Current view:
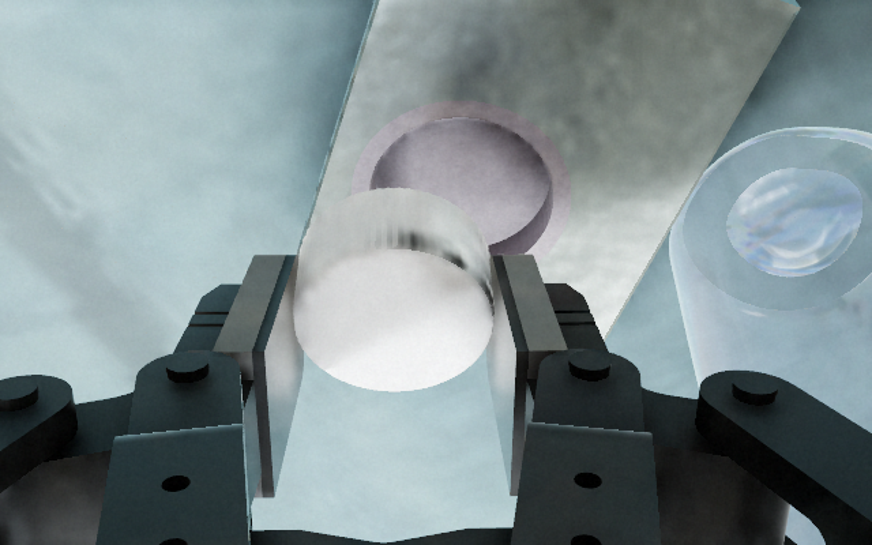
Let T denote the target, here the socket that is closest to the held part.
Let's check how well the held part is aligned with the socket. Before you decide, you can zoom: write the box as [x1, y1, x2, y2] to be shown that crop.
[200, 0, 650, 450]
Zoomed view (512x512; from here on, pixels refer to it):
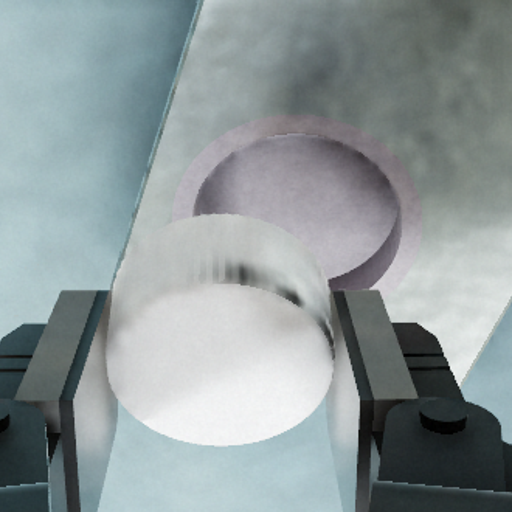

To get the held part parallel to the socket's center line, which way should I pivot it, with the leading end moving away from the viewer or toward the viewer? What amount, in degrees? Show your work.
If it were straight, the held part would be seen about 36° from end-on
It's seen about 40° from end-on
Its tail end leans 40 - 36 = 4° away from the viewer, so its leading end points toward the viewer
Final answer: Away, 4°

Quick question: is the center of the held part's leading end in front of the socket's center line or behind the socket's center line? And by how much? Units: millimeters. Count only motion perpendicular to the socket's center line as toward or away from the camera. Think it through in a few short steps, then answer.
Leading end at [221, 296], socket at [296, 228]
Gap along the axis ≈ 30.1 mm
Pushed straight in, it lands at [235, 193]
Its miss has a component of 29.8 px toward the viewer
Scale that way ≈ 5.02 px/mm
Offset = 29.8 / 5.02 = 5.9 mm
Final answer: In front, 5.9 mm

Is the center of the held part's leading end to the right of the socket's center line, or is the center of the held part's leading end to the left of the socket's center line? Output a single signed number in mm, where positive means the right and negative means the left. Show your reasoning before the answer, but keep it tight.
Leading end at [221, 296], socket at [296, 228]
Gap along the axis ≈ 30.1 mm
Pushed straight in, it lands at [235, 193]
Its miss has a component of 64.1 px to the left
Scale that way ≈ 5.84 px/mm
Offset = 64.1 / 5.84 = 11.0 mm
Final answer: -11.0

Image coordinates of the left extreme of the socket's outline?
[192, 219]

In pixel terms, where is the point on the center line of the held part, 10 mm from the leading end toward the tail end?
[221, 342]

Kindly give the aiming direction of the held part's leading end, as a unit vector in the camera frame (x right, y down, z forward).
[-0.02, -0.66, 0.75]

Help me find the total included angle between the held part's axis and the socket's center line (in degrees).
6°
